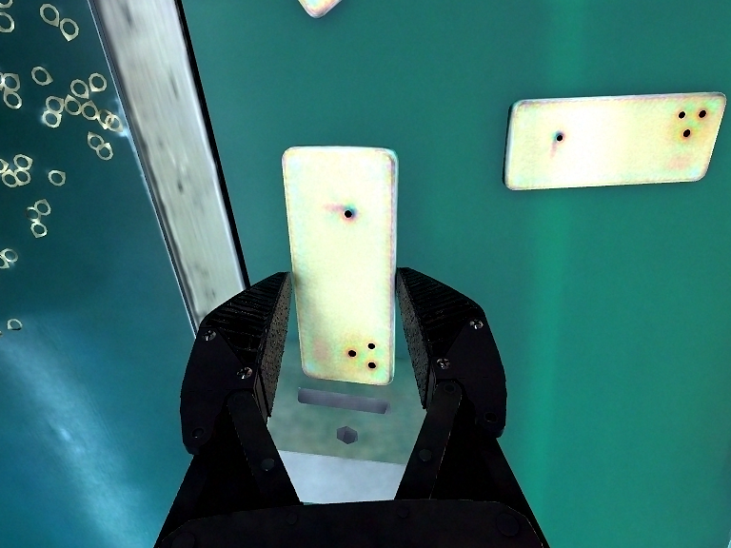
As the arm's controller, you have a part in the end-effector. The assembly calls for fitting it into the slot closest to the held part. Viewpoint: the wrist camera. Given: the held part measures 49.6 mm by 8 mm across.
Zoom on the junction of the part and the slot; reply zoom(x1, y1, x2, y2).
zoom(190, 118, 620, 548)
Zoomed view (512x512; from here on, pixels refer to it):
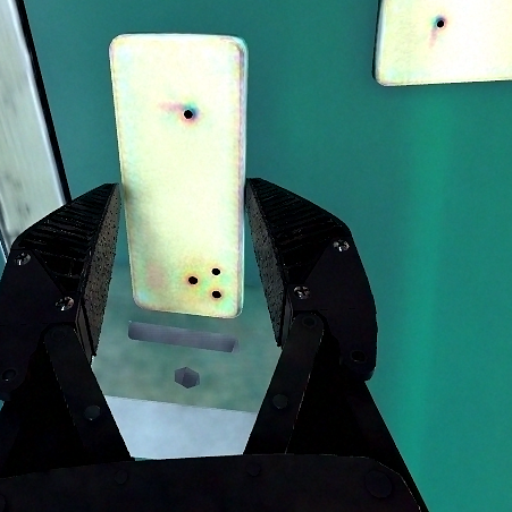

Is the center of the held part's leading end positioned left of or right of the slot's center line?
Left

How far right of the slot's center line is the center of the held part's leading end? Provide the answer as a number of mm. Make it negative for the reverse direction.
-2

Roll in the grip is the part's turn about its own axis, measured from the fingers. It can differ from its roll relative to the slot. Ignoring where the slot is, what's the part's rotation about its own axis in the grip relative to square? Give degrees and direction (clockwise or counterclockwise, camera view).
14° clockwise

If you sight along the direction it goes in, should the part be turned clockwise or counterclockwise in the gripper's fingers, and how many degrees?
Counterclockwise, 14 degrees

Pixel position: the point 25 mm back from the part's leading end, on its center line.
[186, 264]

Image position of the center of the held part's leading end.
[188, 309]

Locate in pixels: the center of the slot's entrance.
[184, 337]

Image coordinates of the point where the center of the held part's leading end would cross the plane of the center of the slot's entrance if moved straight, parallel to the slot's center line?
[178, 346]

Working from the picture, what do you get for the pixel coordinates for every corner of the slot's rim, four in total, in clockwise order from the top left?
[129, 320], [237, 336], [240, 354], [127, 338]

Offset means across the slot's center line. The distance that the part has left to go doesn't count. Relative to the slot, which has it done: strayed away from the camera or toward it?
toward

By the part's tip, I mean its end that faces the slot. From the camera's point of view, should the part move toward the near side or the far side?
Toward the far side.

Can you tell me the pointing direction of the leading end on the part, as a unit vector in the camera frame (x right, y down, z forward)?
[0.02, 0.90, 0.44]

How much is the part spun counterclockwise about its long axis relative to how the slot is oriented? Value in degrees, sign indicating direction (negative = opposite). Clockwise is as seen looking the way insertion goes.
-15

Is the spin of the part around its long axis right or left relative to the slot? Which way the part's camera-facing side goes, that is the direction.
Left

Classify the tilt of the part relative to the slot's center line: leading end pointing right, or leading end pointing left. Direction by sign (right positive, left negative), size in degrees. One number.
+14

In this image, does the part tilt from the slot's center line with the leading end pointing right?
Yes
